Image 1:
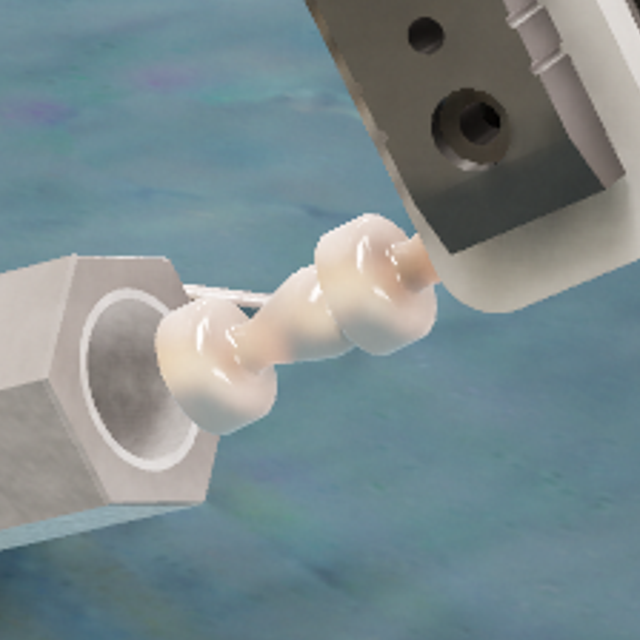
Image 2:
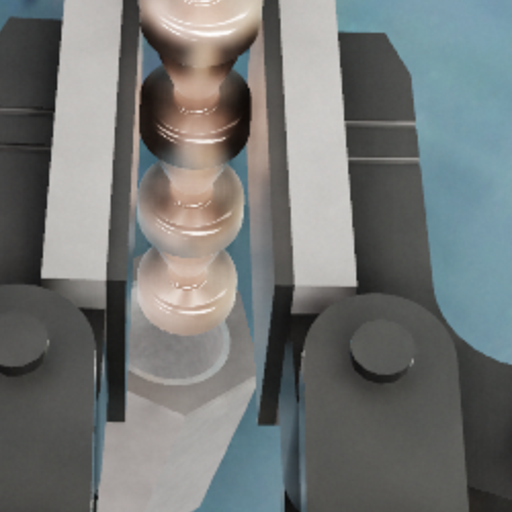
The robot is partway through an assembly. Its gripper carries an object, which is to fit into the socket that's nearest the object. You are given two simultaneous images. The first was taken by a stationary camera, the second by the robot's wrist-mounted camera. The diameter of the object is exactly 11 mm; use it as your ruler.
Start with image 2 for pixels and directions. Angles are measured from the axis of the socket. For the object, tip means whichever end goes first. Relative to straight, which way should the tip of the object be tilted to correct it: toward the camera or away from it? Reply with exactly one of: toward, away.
toward
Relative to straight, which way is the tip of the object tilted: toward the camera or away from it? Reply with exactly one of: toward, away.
away
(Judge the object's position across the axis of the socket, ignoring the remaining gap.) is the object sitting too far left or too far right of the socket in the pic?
too far right
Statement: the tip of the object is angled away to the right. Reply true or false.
true
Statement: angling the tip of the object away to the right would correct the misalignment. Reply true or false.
false
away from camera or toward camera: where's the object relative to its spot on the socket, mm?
away from camera, 0.9 mm
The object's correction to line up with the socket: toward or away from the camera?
Toward
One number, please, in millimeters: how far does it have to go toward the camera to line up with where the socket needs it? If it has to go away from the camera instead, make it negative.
+0.9 mm
